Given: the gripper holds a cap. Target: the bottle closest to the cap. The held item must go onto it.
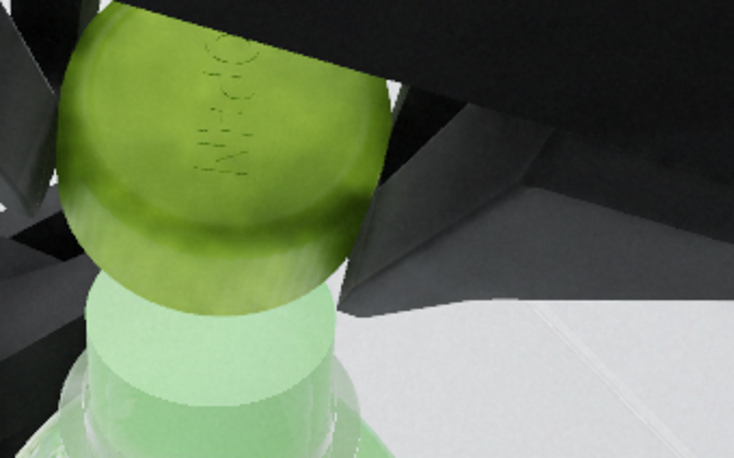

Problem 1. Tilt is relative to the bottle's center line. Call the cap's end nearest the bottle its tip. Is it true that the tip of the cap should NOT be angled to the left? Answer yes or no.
yes
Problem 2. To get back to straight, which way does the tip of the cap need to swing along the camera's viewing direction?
Toward the camera
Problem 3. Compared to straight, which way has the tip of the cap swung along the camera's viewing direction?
Away from the camera
